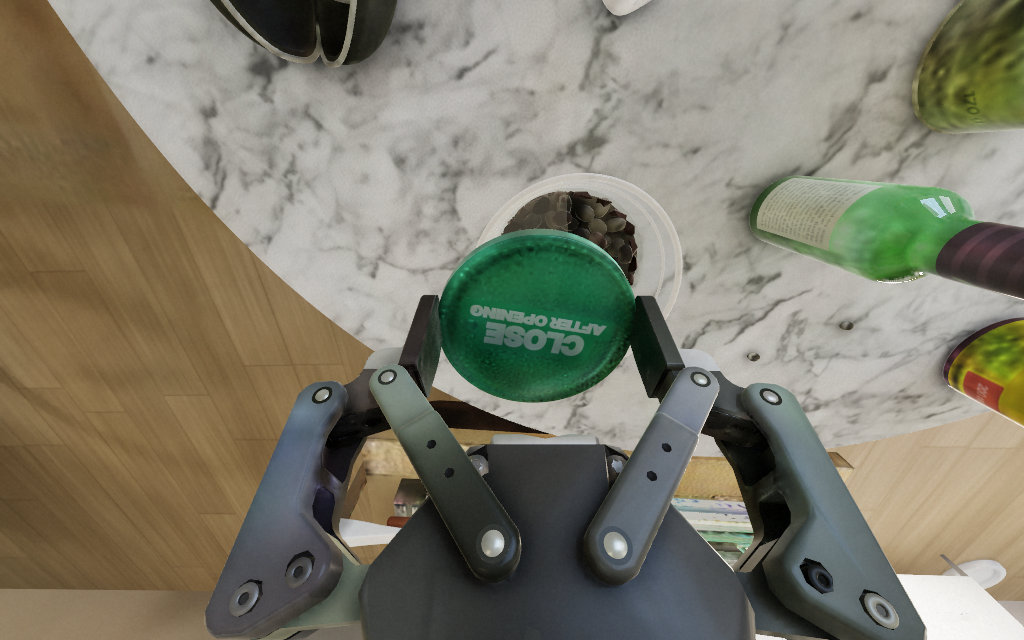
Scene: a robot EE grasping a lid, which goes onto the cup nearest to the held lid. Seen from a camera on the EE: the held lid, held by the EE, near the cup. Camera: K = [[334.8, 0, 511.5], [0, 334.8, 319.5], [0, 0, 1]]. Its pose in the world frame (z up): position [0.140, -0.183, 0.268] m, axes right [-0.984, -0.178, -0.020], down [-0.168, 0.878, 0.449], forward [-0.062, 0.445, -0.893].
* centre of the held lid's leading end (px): [535, 323]
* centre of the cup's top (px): [575, 287]
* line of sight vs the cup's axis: 23 deg
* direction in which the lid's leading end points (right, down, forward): [0.01, -0.53, 0.85]
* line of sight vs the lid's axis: 33 deg
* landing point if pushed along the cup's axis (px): [534, 313]
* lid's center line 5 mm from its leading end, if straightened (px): [535, 328]
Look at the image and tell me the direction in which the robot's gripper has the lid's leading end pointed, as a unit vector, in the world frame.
[0.03, -0.09, -1.00]
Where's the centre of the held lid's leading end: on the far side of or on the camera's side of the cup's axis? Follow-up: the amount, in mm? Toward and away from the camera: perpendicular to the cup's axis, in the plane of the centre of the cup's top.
8.0 mm to the far side
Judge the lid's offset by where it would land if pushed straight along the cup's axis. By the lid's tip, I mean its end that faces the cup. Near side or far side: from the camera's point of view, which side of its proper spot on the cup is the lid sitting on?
Far side
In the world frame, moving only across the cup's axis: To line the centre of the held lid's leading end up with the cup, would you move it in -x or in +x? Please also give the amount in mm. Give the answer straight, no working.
15.8 mm -x
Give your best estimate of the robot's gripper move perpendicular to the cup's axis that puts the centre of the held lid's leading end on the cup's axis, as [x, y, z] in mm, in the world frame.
[-15.8, -16.3, 0.0]
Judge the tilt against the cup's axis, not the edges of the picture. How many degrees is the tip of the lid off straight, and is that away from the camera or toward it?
6°, toward the camera
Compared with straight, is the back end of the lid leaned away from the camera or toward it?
Away from the camera
